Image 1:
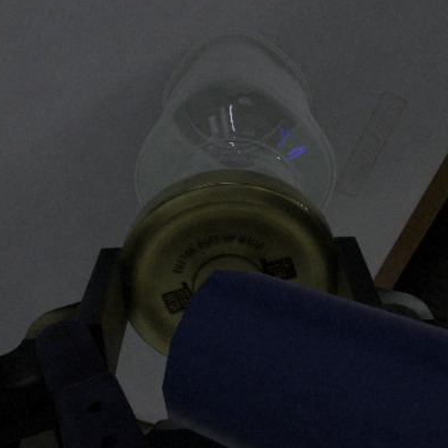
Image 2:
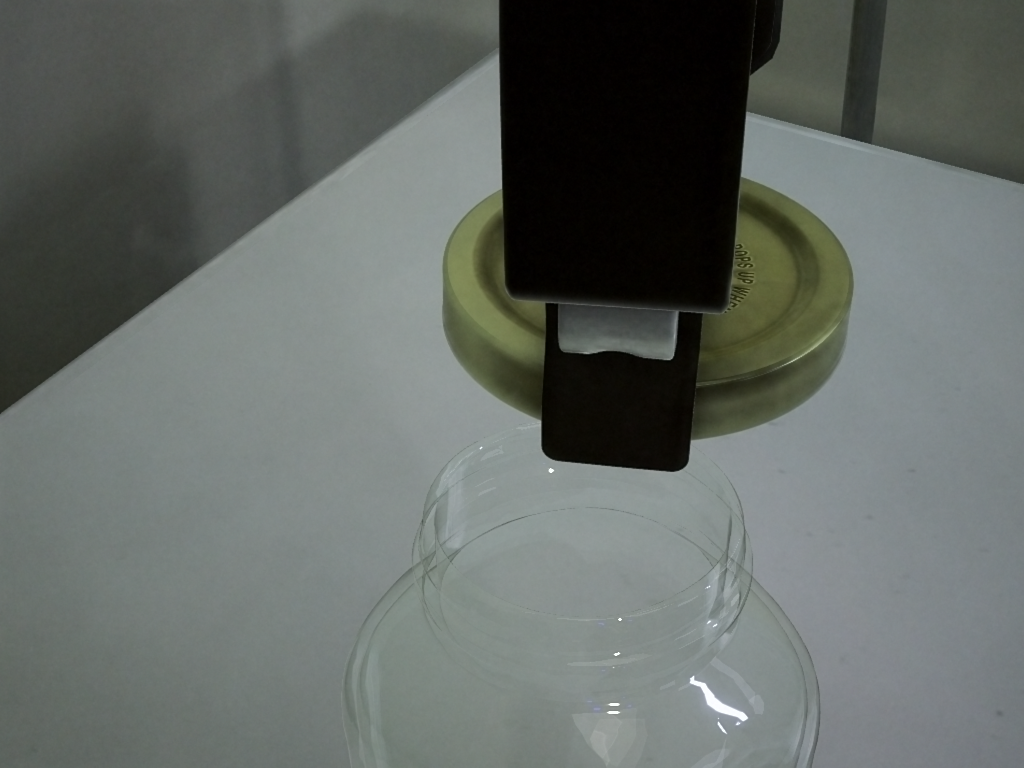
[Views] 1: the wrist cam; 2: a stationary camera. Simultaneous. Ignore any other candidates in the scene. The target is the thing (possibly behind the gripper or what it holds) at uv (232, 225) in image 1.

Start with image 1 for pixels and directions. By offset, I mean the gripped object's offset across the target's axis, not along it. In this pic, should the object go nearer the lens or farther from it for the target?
Farther
